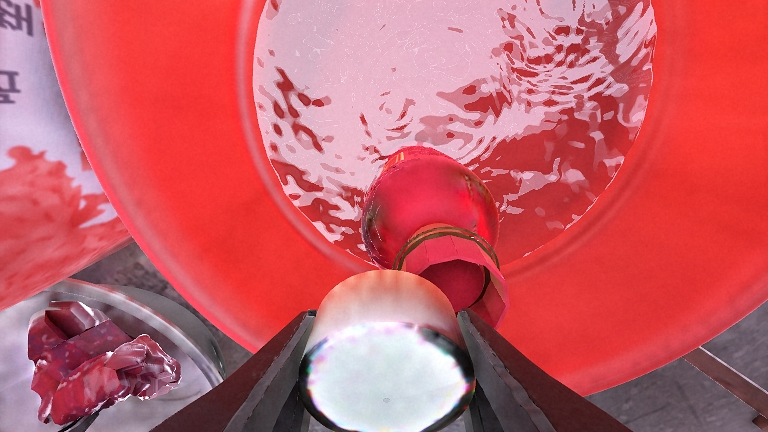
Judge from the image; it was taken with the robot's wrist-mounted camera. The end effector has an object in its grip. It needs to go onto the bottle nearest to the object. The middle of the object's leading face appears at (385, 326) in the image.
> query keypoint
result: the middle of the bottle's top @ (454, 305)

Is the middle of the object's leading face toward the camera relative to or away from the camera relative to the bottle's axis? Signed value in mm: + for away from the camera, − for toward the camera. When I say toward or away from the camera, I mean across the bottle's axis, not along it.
-4

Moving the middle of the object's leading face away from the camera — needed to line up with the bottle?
yes

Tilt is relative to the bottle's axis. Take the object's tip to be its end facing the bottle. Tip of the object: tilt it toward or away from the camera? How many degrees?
Away, 5°

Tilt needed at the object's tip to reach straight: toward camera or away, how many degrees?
Away, 5°

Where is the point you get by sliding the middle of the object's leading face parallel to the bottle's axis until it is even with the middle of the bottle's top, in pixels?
(386, 303)

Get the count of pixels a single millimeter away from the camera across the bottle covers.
2.3

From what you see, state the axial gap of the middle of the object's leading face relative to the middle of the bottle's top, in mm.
13

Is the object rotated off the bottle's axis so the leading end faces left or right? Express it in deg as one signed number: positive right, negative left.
-1

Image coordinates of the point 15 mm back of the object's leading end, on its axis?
(385, 366)

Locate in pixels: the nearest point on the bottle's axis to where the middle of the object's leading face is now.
(461, 328)
